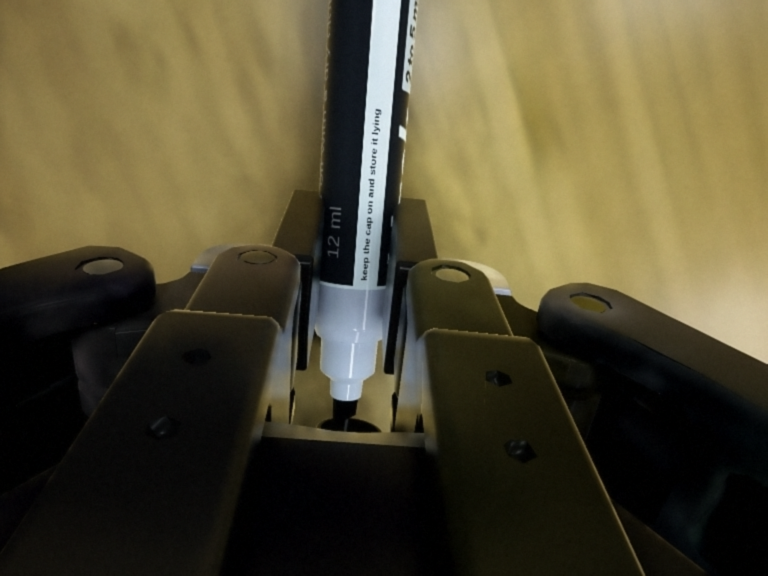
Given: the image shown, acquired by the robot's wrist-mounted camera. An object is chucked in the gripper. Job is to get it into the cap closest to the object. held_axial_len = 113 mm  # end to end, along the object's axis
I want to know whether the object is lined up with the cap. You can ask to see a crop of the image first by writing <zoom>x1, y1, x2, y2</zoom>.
<zoom>270, 280, 470, 480</zoom>
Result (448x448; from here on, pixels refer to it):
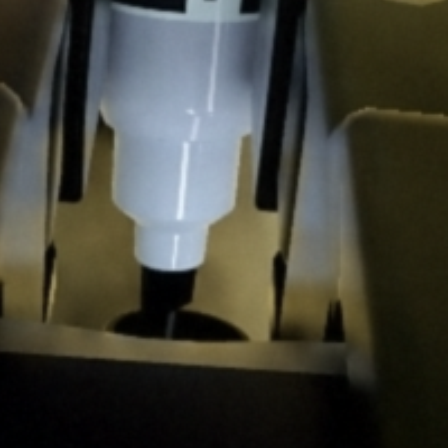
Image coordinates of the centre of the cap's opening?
(178, 336)
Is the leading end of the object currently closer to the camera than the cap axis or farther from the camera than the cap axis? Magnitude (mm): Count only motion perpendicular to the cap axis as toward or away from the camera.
0 mm
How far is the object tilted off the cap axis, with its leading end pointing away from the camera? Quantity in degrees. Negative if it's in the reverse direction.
+1
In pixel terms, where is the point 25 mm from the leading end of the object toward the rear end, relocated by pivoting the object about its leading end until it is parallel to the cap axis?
(188, 79)
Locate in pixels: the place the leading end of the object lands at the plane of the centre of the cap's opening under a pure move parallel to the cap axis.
(154, 332)
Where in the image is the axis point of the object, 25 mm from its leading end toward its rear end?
(173, 78)
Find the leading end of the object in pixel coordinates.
(156, 322)
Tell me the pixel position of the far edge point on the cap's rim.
(181, 311)
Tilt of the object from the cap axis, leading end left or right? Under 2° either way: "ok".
Right
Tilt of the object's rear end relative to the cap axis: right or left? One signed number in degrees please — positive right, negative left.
-3
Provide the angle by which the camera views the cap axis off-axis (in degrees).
66°
